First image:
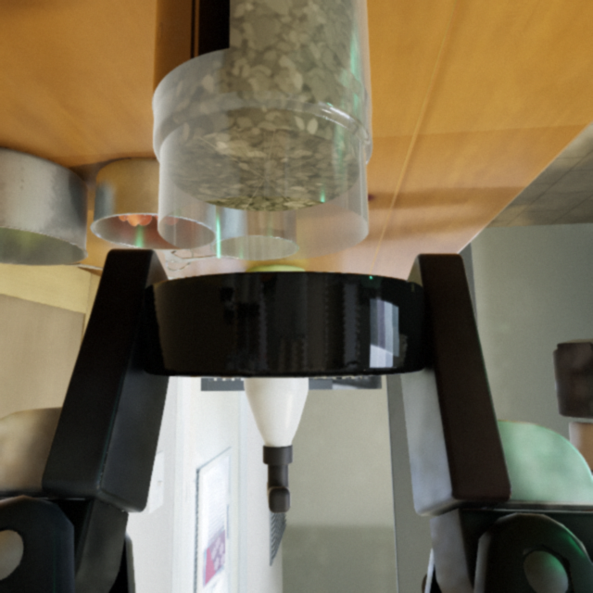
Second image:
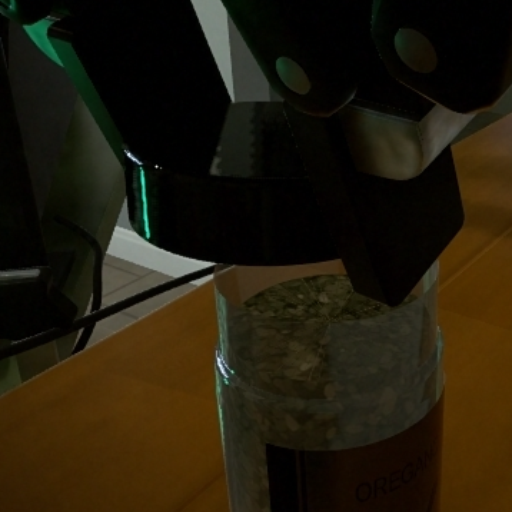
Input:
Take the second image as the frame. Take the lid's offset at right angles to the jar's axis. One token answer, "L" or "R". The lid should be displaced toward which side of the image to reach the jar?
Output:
R
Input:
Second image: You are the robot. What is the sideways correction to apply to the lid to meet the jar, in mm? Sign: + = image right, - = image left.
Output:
+8.4 mm
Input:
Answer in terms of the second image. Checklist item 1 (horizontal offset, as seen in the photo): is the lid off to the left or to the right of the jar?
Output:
Left
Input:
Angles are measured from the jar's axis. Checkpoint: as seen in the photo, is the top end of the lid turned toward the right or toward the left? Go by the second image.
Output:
right
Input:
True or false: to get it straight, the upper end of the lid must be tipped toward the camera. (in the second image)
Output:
True
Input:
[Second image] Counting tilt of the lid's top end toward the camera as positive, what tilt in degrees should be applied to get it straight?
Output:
2°
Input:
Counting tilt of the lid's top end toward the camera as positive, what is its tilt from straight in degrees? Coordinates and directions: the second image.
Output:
-2°
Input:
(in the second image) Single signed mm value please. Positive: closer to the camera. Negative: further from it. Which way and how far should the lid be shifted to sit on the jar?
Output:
-2.9
